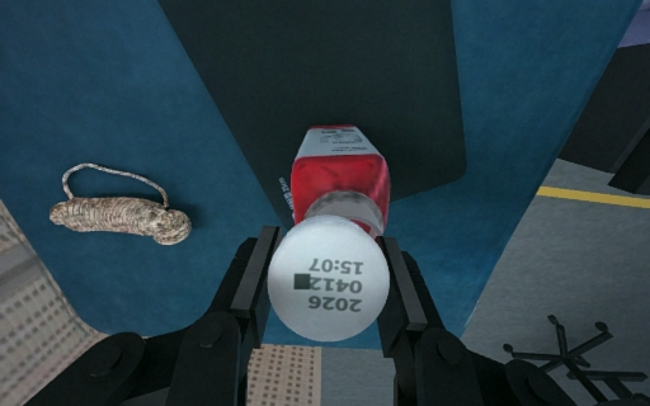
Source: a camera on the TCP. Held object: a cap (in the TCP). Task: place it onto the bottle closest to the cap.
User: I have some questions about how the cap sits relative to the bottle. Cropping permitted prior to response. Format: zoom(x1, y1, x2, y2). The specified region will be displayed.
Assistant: zoom(220, 120, 440, 340)
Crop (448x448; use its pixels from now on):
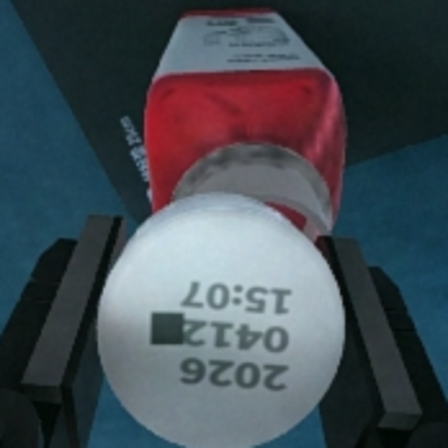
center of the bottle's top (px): (256, 262)
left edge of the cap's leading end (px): (112, 304)
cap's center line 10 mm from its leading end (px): (220, 316)
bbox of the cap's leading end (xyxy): [113, 193, 319, 398]
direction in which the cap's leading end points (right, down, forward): [-0.04, -0.04, 1.00]
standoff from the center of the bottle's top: 11 mm
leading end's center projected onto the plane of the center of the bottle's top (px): (217, 260)
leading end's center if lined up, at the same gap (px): (260, 298)
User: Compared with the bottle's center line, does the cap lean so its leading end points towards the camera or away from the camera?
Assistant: away
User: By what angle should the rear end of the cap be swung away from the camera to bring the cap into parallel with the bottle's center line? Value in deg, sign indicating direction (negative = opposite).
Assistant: 24.3
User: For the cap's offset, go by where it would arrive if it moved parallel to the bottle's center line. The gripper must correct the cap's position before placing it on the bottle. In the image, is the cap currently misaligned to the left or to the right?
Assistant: To the left
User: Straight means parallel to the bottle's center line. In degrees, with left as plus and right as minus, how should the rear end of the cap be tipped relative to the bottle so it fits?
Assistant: +4.2°
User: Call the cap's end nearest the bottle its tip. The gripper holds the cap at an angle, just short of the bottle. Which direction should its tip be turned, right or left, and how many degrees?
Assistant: Right, 4.2 degrees
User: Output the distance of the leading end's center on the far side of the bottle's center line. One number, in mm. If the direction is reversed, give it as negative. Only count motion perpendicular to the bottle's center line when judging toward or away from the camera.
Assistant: -1
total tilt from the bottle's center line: 24.6°
